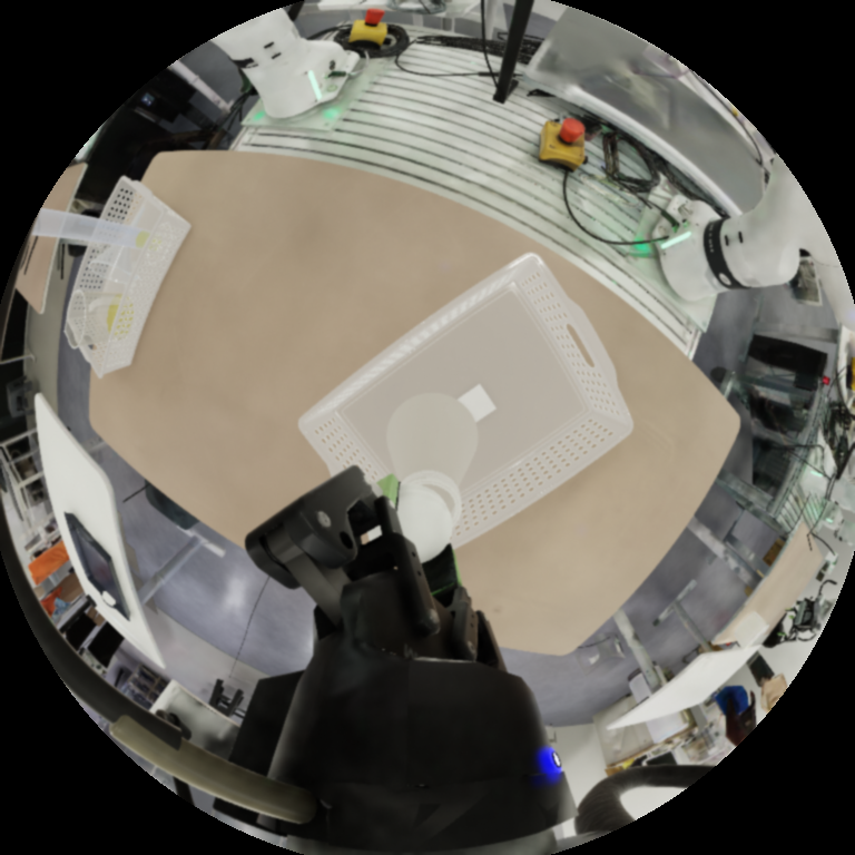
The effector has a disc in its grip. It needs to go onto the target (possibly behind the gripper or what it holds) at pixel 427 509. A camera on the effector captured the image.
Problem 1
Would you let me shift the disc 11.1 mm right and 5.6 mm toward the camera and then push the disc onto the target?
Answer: No. Swing the disc's rear end 9° left and 7° away from the camera, pivoting on its leading end. Then make that move, and guide it straight on.

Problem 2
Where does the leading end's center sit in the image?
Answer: (408, 521)

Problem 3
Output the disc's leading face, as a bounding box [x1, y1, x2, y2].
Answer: [367, 483, 448, 554]

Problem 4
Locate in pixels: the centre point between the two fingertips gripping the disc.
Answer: (411, 520)

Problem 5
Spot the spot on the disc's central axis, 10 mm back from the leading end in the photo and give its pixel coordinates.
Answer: (410, 528)

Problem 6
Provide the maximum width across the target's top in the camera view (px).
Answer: 69 px

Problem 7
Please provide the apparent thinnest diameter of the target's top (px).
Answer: 58 px

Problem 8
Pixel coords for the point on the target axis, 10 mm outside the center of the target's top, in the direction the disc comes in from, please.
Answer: (426, 517)

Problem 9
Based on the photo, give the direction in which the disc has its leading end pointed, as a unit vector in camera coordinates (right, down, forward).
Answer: [-0.14, -0.17, 0.98]

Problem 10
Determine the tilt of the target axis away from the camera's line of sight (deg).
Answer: 31°

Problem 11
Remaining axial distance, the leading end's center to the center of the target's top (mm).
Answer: 8.2 mm

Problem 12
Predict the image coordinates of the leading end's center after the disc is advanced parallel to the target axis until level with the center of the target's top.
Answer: (409, 514)

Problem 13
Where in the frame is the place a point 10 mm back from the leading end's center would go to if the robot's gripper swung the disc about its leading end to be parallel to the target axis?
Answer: (407, 529)
